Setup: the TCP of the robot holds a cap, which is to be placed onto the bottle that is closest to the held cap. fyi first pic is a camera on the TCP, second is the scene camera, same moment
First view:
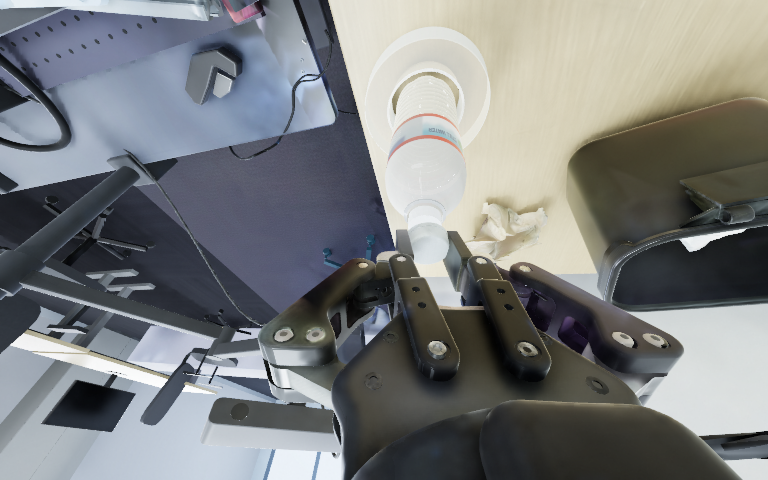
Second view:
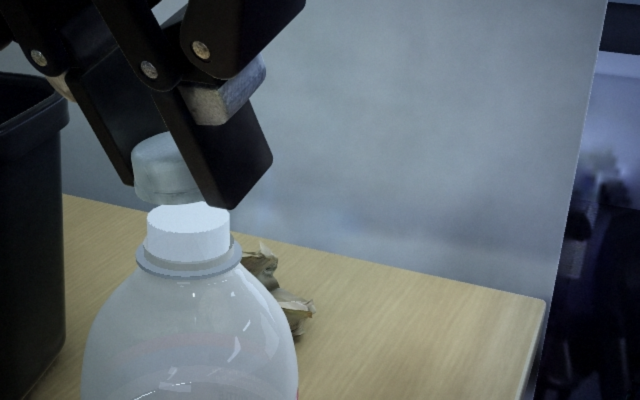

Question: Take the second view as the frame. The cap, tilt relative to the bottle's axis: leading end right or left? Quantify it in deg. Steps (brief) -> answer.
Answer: Leading end at [188, 183]
10 mm back along its center line: [182, 148]
If it were straight, that would be at [187, 148]
The difference has a component of 5.2 px left
At about 3.84 px/mm, that's 5.2 / 3.84 = 1.4 mm
Its back end leans asin(1.4 / 10) = 8° that way, so its leading end points right
So: 8 degrees right
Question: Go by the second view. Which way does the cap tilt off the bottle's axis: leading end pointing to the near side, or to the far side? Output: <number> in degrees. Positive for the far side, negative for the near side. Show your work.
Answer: If it were straight, the cap would be seen about 68° from end-on
It's seen about 68° from end-on
Its back end leans 68 - 68 = 0°
So: 0
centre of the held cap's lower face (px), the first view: [426, 238]
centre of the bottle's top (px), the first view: [424, 227]
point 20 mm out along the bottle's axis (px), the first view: [424, 250]
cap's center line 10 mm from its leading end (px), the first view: [427, 249]
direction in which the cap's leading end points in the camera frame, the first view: [0.01, -0.70, 0.72]
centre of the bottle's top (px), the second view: [188, 215]
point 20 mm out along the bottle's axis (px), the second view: [187, 145]
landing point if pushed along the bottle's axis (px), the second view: [189, 213]
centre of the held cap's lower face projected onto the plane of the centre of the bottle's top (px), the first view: [426, 228]
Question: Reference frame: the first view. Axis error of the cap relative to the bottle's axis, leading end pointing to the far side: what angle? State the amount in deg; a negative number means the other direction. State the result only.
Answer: 5
